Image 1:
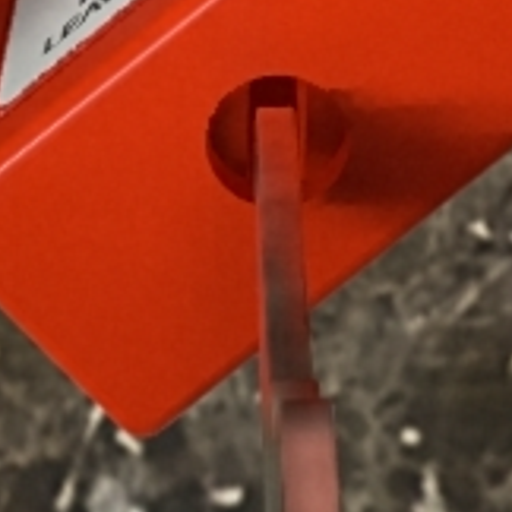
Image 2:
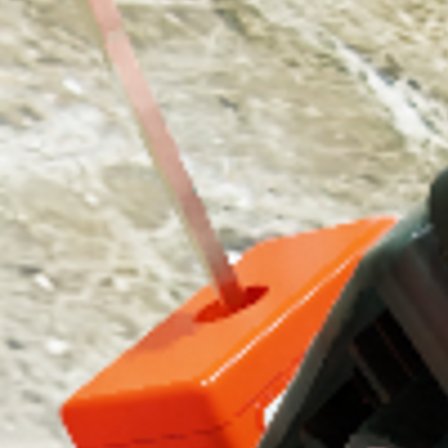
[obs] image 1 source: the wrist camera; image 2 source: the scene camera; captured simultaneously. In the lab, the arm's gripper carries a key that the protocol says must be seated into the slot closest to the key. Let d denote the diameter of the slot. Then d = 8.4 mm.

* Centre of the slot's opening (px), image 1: (277, 141)
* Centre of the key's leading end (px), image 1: (273, 137)
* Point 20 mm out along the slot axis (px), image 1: (288, 350)
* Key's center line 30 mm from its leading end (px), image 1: (292, 502)
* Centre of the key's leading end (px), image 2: (233, 303)
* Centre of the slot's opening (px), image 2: (231, 304)
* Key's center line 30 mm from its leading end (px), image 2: (104, 27)
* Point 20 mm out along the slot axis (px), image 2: (148, 123)
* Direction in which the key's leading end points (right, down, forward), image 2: [0.39, 0.87, 0.31]
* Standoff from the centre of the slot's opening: 0.1 mm
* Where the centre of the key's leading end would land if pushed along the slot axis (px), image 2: (233, 303)
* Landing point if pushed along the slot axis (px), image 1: (273, 136)
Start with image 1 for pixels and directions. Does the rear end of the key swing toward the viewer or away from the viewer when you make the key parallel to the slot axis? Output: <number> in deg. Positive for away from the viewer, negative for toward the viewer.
-2
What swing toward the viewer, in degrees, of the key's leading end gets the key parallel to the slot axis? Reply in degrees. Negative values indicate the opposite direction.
-2
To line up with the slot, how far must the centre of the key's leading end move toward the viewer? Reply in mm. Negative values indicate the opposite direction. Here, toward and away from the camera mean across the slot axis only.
-0.3
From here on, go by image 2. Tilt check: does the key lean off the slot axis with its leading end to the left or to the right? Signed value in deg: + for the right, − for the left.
0
